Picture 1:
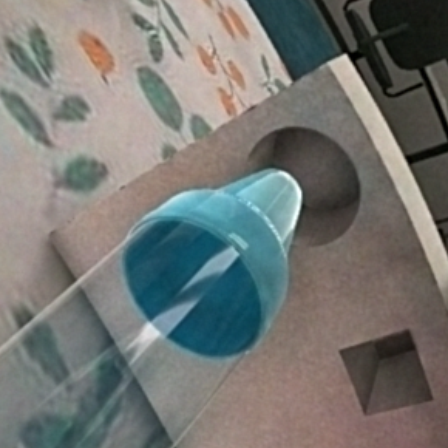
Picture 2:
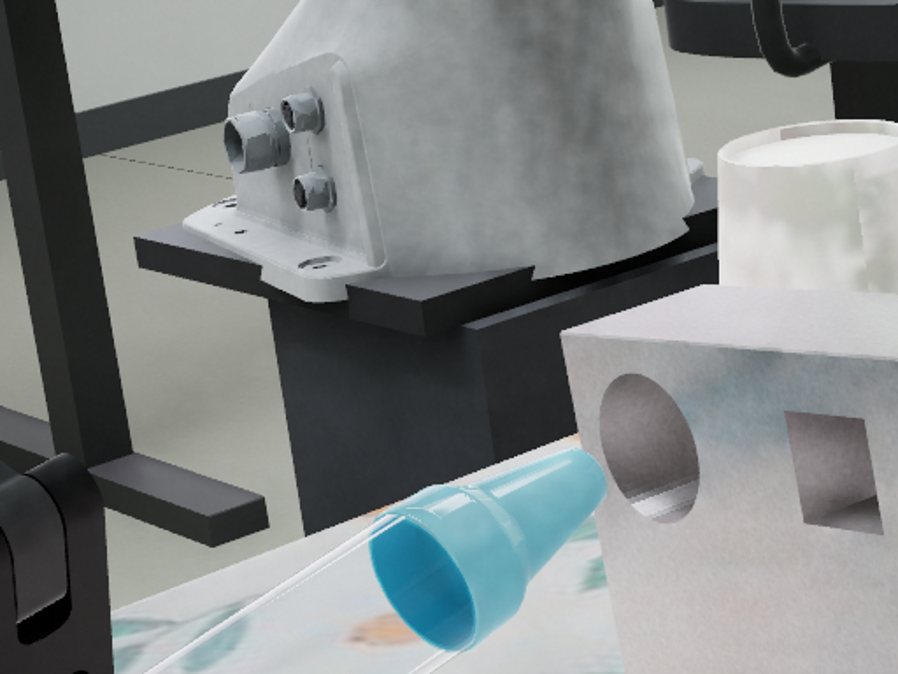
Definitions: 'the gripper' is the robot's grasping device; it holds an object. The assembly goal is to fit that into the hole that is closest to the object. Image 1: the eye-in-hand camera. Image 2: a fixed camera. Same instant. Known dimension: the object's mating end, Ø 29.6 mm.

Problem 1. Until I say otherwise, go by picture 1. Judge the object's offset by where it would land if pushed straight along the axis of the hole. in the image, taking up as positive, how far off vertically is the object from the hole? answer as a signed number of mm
+1 mm
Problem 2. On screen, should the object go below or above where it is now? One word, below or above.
below
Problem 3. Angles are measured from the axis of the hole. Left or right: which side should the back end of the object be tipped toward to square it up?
Right
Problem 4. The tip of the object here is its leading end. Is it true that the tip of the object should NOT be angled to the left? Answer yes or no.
no
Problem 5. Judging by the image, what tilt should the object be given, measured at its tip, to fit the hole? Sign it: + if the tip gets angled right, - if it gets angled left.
-4°
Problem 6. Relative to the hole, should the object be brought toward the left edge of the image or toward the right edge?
It should be brought toward the right edge.
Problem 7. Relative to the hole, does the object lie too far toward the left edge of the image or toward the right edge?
It lies too far toward the left edge.
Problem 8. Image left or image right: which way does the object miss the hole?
Image left
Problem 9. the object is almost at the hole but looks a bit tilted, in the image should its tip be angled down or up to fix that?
its tip should be angled down.
